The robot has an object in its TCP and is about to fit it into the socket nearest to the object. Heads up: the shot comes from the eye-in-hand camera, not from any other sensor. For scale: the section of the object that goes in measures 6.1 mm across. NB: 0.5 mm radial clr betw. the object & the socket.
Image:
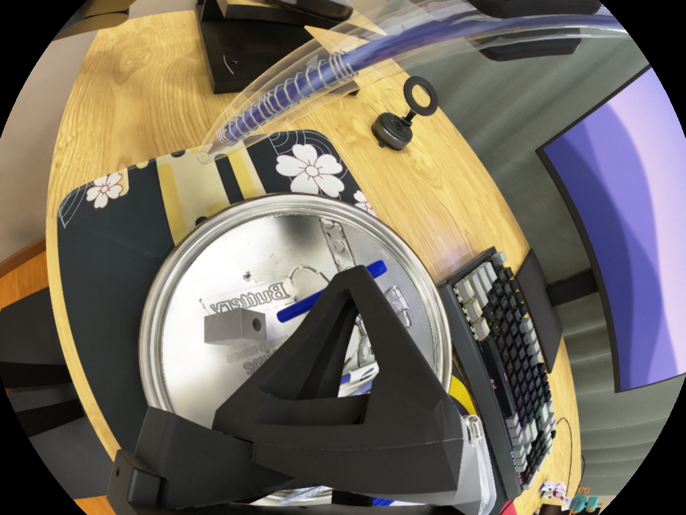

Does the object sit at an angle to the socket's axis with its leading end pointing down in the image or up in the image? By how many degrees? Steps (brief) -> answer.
Leading end at (280,317)
50 mm back along its center line: (372,271)
If it were straight, that would be at (379,294)
The difference has a component of 24.9 px up in the image
At about 2.39 px/mm, that's 24.9 / 2.39 = 10.4 mm
Its rear end leans asin(10.4 / 50) = 12° that way, so its leading end points down in the image
Answer: down, 12 degrees

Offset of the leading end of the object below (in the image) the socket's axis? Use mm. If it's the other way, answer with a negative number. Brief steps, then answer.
Leading end at (280,317), socket at (257,324)
Gap along the axis ≈ 19.1 mm
Pushed straight in, it lands at (252,323)
Its miss has a component of 2.4 px up in the image
Scale that way ≈ 1.87 px/mm
Offset = 2.4 / 1.87 = 1.3 mm
Answer: -1.3

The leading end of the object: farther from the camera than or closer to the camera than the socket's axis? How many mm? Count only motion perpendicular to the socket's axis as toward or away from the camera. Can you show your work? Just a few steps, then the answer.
Leading end at (280,317), socket at (257,324)
Gap along the axis ≈ 19.1 mm
Pushed straight in, it lands at (252,323)
Its miss has a component of 4.2 px closer to the camera
Scale that way ≈ 1.23 px/mm
Offset = 4.2 / 1.23 = 3.4 mm
Answer: closer, 3.4 mm

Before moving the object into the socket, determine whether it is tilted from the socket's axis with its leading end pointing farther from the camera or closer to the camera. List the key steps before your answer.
If it were straight, the object would be seen about 54° from end-on
It's seen about 60° from end-on
Its rear end leans 60 - 54 = 6° farther from the camera, so its leading end points closer to the camera
Answer: closer
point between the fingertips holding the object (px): (354,276)
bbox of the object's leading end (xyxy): [276, 311, 284, 323]
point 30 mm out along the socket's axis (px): (303,315)
